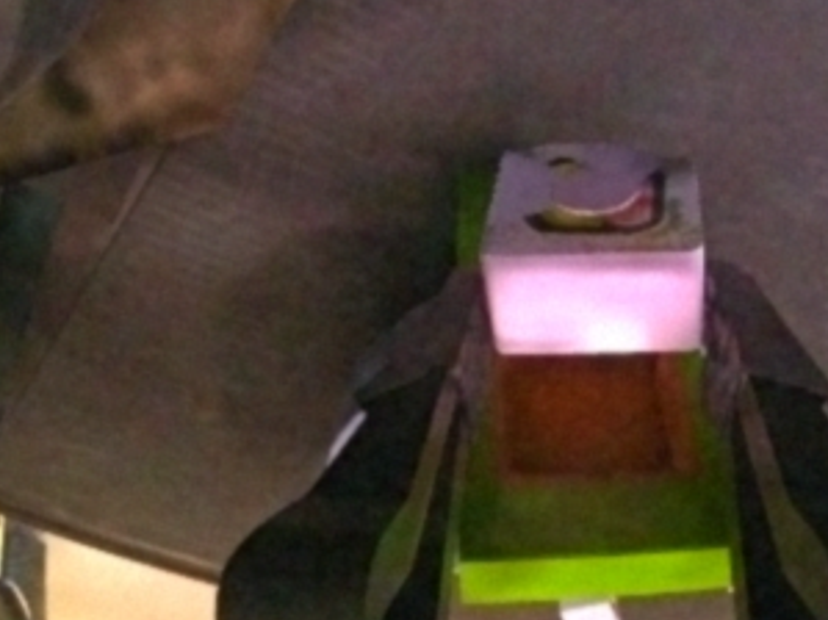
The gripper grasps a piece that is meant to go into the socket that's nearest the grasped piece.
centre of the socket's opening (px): (590, 398)
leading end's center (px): (601, 287)
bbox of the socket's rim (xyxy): [499, 331, 693, 475]
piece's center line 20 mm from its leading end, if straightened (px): (611, 204)
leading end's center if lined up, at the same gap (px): (604, 287)
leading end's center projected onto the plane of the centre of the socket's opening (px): (587, 398)

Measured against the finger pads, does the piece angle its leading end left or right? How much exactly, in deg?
right, 5°

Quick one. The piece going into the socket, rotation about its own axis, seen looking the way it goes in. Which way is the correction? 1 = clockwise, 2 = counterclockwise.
2

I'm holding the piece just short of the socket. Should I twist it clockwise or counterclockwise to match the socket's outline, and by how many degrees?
Counterclockwise, 9 degrees.

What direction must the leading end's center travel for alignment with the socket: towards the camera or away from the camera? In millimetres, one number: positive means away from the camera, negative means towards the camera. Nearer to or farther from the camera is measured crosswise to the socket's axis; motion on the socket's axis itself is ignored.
0.1

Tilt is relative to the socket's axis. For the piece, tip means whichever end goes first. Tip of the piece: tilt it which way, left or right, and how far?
9° to the left

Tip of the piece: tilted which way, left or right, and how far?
9° to the right

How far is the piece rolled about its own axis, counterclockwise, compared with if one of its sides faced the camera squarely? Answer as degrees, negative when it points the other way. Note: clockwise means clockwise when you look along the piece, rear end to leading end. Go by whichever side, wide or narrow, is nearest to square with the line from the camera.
-5

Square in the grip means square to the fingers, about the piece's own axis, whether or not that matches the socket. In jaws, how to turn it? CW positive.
-3°

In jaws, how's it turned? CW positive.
+3°
